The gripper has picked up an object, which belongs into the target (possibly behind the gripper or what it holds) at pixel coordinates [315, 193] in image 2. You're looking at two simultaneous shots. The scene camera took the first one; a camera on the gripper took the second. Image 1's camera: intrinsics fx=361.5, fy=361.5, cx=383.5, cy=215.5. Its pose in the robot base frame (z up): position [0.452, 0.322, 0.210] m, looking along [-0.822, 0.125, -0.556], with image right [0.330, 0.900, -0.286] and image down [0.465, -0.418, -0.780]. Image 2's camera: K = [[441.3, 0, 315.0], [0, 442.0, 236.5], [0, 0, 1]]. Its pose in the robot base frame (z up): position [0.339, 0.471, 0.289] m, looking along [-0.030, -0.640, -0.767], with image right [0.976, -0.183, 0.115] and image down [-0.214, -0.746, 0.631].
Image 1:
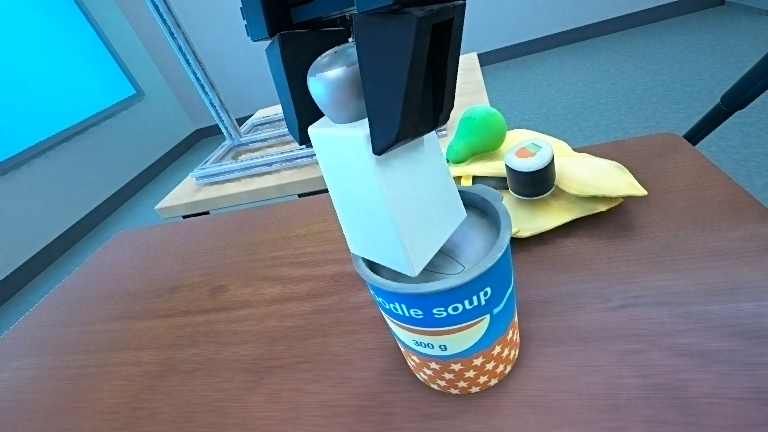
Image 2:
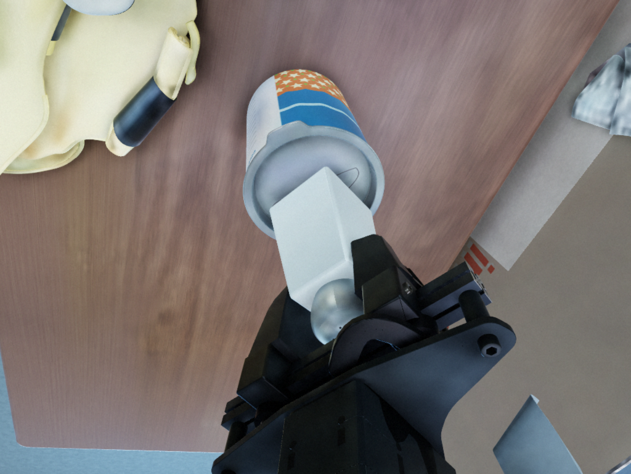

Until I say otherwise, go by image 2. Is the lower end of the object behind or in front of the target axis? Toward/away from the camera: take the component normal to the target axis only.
Behind
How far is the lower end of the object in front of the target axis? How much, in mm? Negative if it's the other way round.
-8.3
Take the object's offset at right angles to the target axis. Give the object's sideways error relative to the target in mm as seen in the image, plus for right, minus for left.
+1.2 mm
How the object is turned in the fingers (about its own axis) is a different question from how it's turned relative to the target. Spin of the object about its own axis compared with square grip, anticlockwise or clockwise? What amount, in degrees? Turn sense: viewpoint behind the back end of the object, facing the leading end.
0 degrees
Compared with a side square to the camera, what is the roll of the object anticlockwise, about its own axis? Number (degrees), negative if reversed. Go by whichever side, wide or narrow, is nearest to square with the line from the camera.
29
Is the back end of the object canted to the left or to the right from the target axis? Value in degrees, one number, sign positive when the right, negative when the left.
0
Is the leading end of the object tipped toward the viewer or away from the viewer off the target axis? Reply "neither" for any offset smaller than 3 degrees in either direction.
neither
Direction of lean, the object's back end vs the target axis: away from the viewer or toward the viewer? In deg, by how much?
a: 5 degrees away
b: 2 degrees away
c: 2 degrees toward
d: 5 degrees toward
b
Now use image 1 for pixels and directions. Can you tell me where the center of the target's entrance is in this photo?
x=426, y=229
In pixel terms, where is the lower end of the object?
x=408, y=235
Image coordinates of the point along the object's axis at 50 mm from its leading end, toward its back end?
x=367, y=122
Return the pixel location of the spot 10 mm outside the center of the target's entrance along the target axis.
x=421, y=210
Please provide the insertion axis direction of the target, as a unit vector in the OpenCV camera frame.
[0.29, 0.78, 0.56]
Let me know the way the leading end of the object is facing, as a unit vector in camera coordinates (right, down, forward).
[0.31, 0.77, 0.56]
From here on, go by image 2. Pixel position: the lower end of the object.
x=321, y=209
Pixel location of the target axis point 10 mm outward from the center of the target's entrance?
x=317, y=205
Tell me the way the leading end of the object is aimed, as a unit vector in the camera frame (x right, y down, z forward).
[-0.12, -0.65, 0.75]
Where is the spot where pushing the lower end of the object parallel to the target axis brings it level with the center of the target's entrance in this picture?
x=320, y=206
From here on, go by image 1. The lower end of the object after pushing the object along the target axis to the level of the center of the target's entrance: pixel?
x=409, y=239
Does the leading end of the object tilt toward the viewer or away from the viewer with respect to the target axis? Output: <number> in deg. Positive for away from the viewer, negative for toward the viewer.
1
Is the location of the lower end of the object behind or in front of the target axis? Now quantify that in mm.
In front, 3.1 mm
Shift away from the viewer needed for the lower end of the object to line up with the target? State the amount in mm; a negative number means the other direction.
3.1
